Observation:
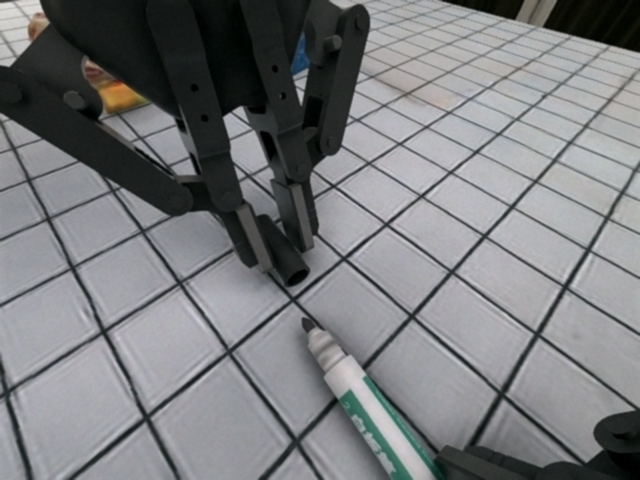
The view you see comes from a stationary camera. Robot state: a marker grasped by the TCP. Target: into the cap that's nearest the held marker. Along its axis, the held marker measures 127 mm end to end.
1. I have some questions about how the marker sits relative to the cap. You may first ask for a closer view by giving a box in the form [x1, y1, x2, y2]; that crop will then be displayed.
[210, 230, 360, 380]
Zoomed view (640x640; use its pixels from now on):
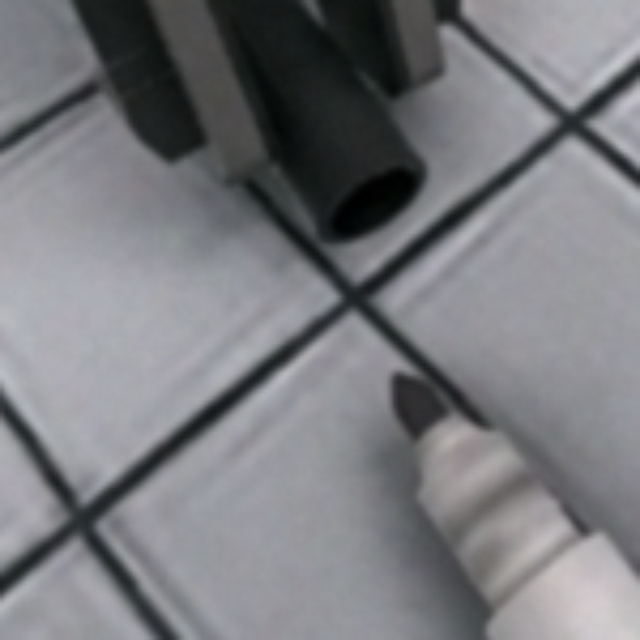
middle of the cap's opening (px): (374, 202)
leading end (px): (394, 374)
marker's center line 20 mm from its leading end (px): (507, 529)
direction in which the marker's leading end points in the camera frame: [-0.60, -0.66, 0.45]

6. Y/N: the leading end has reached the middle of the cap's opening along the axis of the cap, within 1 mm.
no
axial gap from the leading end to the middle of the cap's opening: 19.9 mm
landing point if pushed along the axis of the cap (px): (306, 236)

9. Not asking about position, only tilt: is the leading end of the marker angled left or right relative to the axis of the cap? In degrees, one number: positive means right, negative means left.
-3
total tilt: 3°
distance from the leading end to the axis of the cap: 9.3 mm
